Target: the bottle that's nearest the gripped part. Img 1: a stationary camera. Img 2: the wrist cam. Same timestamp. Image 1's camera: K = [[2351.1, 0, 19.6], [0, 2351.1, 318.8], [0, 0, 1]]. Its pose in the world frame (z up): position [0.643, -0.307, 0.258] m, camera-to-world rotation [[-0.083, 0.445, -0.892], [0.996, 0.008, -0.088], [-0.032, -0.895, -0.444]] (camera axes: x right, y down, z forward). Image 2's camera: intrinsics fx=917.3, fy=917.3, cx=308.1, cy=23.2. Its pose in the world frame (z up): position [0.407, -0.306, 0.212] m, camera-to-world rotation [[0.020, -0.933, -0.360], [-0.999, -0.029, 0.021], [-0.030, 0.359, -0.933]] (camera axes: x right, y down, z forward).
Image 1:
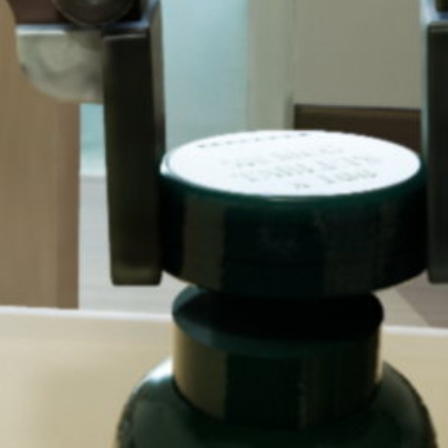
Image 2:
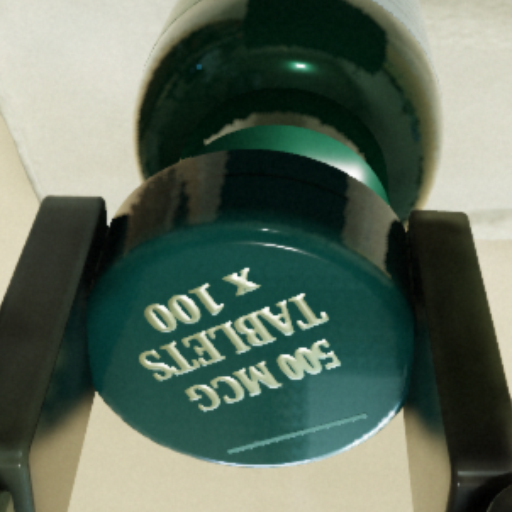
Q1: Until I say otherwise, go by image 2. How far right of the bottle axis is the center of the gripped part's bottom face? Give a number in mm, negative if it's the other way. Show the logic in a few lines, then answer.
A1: Leading end at [259, 273], bottle at [278, 226]
Gap along the axis ≈ 7.3 mm
Pushed straight on, it lands at [263, 240]
Its miss has a component of 12.8 px left
Scale that way ≈ 7.46 px/mm
Offset = 12.8 / 7.46 = 1.7 mm
=> -1.7
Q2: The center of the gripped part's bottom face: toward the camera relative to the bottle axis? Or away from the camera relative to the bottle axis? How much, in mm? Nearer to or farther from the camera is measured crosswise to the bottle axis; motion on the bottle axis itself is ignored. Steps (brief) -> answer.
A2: Image 2: leading end at [259, 273], bottle at [278, 226]
Image 1: leading end at [291, 257], bottle at [277, 310]
Let g be the gap along the axis, d the offset away from image 2's camera, and s the offset to the right in image 2
s ≈ -1.7 mm
In image 2 it looks 6.1 mm out along the axis: 0.55 g + 0.83 d + 0.01 s = 6.1
In image 1 it looks 7.6 mm out along the axis: 0.9 g + 0.44 d + 0.03 s = 7.6
Solving: g = 7.2 mm, d = 2.6 mm
=> Away, 2.6 mm
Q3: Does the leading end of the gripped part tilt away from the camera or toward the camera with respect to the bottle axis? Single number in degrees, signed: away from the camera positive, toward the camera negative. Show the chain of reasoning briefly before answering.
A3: Leading end at [259, 273]
10 mm back along its center line: [252, 334]
If it were straight, that would be at [252, 325]
The difference has a component of 8.8 px away from the camera
At about 6.91 px/mm, that's 8.8 / 6.91 = 1.3 mm
Its rear end leans asin(1.3 / 10) = 7° that way, so its leading end points toward the camera
=> -7
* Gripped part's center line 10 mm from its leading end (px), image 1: [292, 190]
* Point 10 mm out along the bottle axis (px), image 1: [278, 247]
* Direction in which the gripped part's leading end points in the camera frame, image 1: [0.02, 0.95, 0.33]
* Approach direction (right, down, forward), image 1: [0.03, 0.90, 0.44]
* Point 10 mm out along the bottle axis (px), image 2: [273, 271]
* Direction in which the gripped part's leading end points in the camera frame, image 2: [0.03, -0.48, 0.88]
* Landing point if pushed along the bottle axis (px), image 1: [290, 303]
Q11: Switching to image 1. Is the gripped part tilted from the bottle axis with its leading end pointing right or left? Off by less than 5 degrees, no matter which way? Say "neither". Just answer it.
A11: neither
